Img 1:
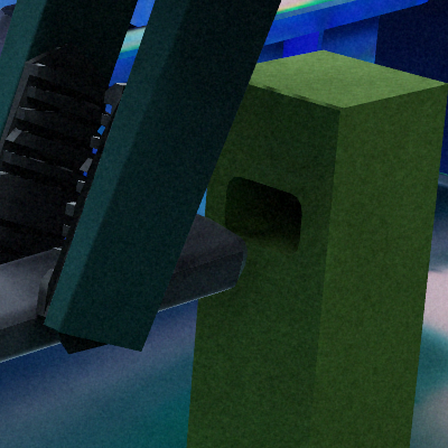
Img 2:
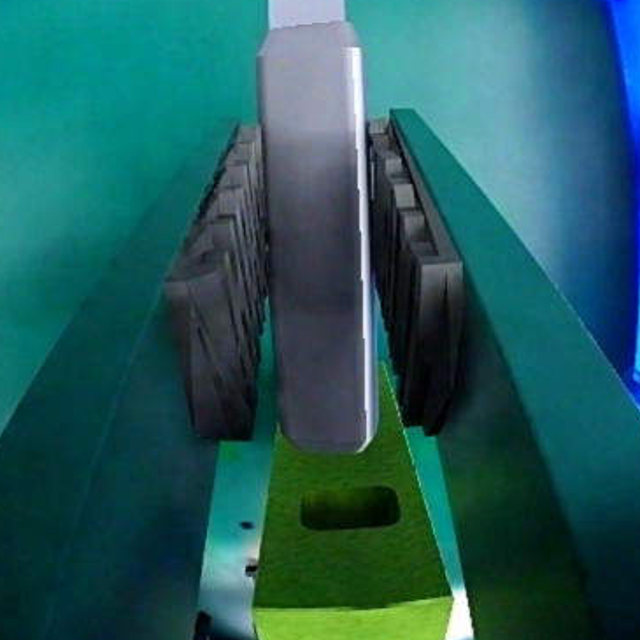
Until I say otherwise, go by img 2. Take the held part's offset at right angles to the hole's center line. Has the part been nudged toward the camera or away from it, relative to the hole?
Away from it
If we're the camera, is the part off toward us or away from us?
away from us
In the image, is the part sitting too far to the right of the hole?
No
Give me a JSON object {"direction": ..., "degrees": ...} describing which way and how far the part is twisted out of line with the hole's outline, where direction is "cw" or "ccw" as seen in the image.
{"direction": "cw", "degrees": 11}
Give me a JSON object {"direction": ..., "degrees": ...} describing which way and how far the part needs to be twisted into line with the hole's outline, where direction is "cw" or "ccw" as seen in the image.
{"direction": "ccw", "degrees": 11}
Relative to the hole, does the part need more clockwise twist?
No.
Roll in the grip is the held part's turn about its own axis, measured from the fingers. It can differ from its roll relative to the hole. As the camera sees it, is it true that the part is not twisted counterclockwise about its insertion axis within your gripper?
Yes
